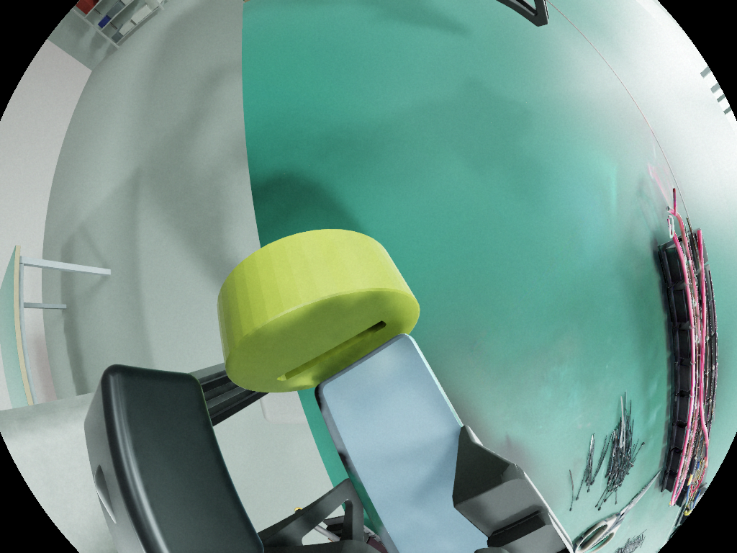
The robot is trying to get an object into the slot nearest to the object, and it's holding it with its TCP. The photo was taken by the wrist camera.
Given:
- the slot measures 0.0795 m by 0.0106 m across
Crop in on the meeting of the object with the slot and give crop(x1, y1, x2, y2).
crop(170, 223, 500, 553)
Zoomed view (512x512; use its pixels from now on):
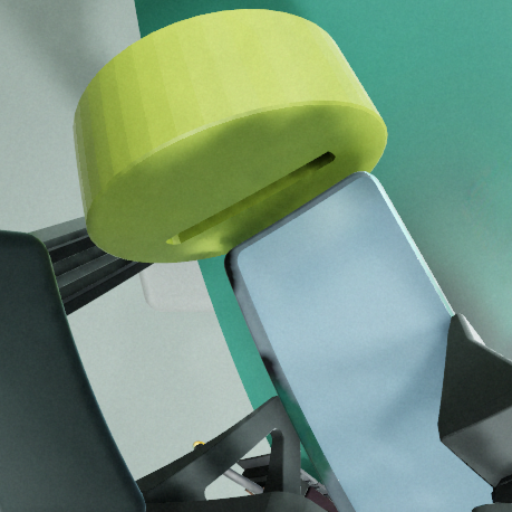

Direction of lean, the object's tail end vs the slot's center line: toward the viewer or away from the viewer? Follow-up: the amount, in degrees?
1° toward
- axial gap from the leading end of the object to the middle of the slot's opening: 8 mm
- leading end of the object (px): (289, 214)
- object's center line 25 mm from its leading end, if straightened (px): (314, 269)

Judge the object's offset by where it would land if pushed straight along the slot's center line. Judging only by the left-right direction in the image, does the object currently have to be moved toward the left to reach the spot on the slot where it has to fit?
Yes

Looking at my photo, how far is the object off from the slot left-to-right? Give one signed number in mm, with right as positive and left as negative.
+15 mm
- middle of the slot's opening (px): (246, 203)

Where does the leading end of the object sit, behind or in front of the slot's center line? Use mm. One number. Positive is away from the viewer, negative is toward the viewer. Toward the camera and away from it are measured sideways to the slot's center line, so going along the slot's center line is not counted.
10

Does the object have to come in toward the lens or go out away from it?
in

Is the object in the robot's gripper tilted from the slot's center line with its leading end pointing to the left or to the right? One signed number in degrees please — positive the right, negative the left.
-1

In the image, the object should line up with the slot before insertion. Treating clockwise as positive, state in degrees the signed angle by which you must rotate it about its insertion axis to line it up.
+8°
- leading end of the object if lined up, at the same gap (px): (252, 220)
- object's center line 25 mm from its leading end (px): (315, 269)
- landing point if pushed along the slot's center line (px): (282, 198)
